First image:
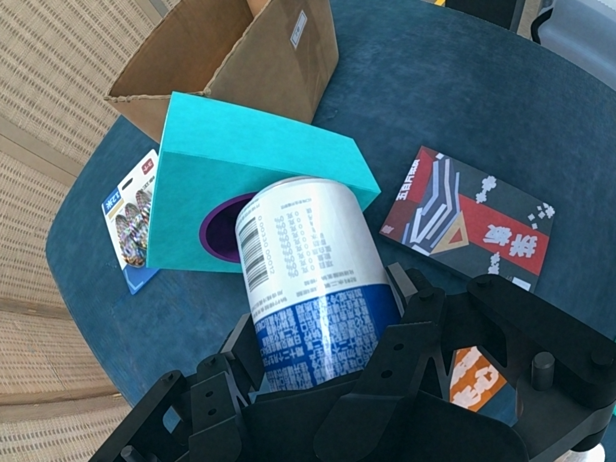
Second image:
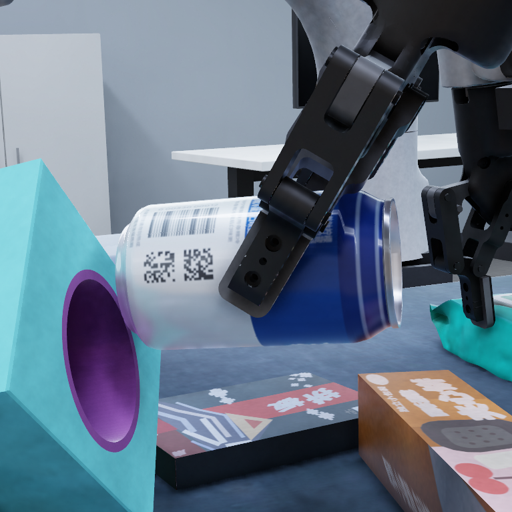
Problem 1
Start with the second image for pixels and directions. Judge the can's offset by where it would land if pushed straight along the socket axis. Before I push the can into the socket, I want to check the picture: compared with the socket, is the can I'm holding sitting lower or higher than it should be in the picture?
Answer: higher

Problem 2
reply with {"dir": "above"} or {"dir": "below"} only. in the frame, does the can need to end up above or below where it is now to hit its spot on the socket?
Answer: {"dir": "below"}

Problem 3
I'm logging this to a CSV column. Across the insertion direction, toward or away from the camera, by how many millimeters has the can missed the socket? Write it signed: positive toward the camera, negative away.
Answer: -25.9

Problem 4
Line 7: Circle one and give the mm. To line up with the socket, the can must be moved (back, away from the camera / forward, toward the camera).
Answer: Forward, toward the camera, 25.9 mm

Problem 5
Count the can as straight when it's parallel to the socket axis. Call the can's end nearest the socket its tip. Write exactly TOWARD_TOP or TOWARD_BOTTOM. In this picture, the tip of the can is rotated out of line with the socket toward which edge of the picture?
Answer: TOWARD_TOP

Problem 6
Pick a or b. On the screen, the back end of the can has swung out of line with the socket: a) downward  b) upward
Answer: a

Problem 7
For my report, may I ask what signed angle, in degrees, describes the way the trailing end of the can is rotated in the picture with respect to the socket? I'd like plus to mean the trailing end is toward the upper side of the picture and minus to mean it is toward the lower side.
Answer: -7.7°
